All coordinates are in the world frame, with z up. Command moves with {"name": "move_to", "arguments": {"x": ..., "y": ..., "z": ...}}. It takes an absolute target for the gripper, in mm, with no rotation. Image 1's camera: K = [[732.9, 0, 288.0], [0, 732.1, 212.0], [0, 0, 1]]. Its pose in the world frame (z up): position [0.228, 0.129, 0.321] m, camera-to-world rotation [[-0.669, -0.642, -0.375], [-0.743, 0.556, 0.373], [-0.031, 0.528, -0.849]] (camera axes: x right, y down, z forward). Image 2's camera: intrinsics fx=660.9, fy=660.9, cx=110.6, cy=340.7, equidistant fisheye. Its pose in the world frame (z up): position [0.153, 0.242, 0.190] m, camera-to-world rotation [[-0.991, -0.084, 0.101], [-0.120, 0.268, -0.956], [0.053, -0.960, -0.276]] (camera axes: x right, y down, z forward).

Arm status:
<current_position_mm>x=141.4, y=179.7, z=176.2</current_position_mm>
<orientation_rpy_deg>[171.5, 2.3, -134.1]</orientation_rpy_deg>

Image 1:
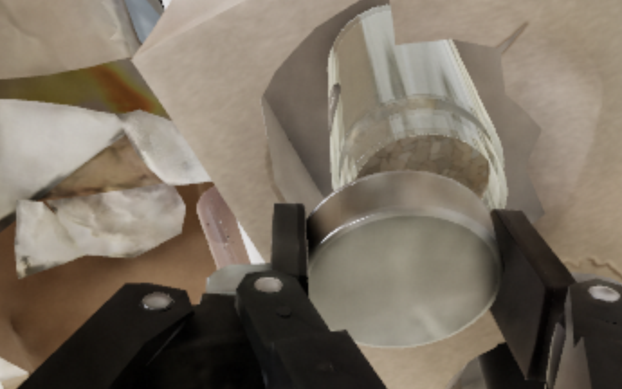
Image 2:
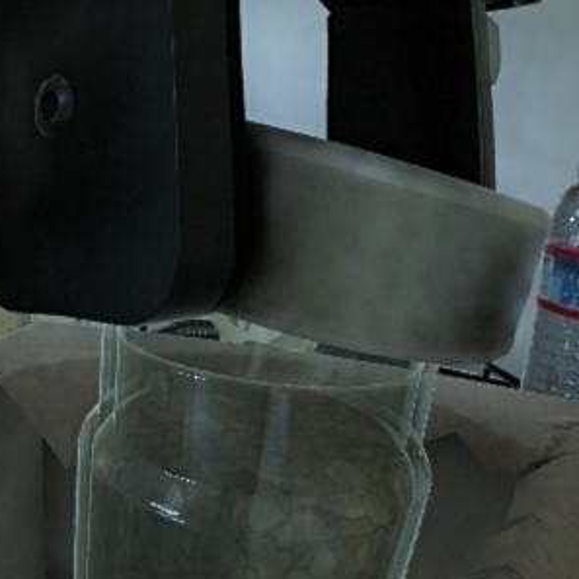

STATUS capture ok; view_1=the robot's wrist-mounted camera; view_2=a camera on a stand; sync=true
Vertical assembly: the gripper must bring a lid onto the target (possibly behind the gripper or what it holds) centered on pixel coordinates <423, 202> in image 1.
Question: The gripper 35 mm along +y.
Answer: {"name": "move_to", "arguments": {"x": 141.4, "y": 214.7, "z": 176.2}}

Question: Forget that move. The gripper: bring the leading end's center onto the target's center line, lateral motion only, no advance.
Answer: {"name": "move_to", "arguments": {"x": 141.4, "y": 170.1, "z": 176.2}}
